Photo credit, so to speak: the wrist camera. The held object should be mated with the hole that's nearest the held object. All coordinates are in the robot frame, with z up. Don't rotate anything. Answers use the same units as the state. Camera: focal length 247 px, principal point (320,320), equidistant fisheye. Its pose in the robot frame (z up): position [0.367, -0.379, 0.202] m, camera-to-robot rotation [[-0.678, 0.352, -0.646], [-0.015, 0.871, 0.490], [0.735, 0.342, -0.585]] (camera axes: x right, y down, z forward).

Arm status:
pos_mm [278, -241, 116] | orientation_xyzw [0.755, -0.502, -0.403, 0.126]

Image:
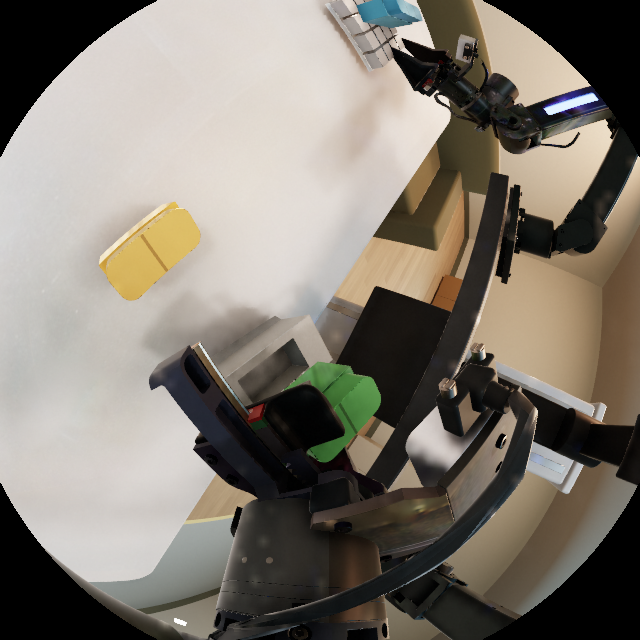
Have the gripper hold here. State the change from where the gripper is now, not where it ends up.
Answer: [0, 0, 0]
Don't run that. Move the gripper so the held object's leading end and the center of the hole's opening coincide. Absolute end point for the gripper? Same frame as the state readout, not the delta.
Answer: [275, -246, 84]
